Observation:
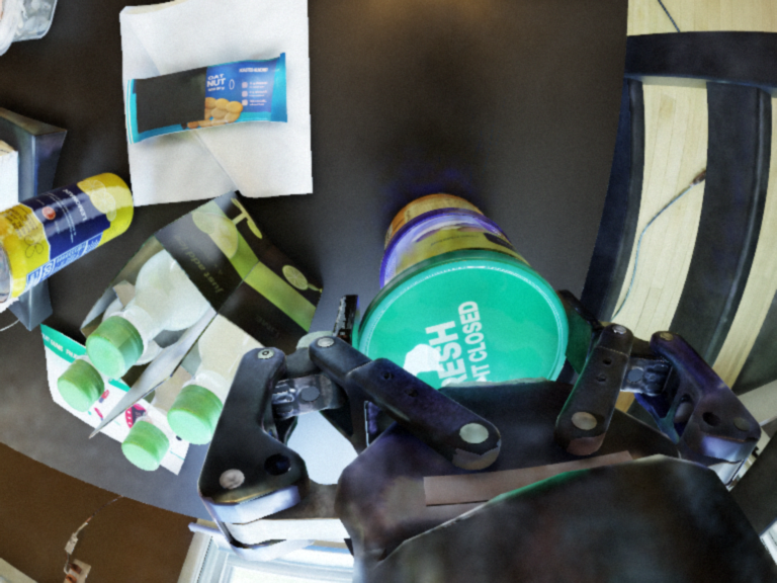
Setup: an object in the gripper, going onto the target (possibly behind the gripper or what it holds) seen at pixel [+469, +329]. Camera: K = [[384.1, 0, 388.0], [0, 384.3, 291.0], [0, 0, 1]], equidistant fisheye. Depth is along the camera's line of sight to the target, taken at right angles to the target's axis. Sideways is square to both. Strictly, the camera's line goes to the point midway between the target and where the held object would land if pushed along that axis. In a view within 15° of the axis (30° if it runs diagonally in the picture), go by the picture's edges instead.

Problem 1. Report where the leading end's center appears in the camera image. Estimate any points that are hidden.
[464, 351]
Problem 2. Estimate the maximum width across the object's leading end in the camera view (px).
211 px
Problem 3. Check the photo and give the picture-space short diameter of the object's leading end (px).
173 px
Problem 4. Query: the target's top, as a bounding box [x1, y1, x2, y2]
[382, 246, 550, 395]
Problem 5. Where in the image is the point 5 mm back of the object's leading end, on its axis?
[466, 358]
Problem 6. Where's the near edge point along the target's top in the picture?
[445, 251]
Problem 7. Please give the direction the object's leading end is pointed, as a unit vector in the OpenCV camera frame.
[0.00, -0.43, 0.90]
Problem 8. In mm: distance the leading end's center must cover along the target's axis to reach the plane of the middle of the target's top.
27.1 mm
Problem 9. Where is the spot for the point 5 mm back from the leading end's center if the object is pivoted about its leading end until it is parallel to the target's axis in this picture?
[466, 358]
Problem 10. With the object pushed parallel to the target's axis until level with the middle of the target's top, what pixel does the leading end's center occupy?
[454, 319]
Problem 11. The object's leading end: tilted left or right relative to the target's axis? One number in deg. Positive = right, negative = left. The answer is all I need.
0
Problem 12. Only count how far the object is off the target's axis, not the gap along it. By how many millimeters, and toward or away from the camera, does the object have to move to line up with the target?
7.9 mm away from the camera.
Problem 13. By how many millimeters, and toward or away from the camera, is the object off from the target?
7.9 mm toward the camera.
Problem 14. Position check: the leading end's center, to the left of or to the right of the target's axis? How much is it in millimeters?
Left, 5.3 mm
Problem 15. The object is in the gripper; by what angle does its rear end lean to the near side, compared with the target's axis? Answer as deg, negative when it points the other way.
0
